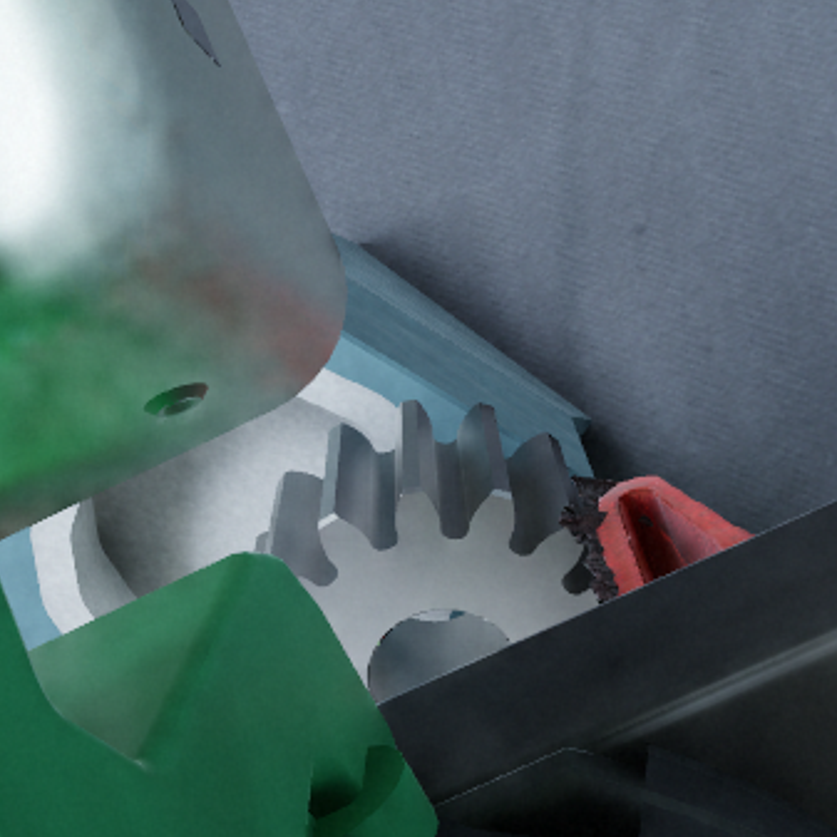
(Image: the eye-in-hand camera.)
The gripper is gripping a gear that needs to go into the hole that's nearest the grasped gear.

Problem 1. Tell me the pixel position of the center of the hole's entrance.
(252, 554)
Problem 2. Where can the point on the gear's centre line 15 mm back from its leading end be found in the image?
(440, 626)
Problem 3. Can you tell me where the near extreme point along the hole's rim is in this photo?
(251, 390)
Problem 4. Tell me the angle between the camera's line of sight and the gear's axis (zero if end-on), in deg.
27
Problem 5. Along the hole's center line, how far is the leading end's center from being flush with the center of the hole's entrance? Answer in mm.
19 mm
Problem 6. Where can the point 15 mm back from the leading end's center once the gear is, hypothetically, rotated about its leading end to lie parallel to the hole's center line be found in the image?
(443, 629)
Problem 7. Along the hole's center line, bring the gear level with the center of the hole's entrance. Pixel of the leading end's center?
(428, 495)
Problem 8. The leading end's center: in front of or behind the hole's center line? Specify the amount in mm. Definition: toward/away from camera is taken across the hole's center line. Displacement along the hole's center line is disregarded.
9 mm in front
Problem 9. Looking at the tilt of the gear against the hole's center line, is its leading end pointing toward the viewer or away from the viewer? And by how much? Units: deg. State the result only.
1° away
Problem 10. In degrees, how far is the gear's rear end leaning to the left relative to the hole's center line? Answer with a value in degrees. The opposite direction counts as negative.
1
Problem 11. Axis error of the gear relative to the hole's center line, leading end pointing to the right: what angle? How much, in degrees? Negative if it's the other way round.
1
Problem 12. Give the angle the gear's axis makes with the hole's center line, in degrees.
2
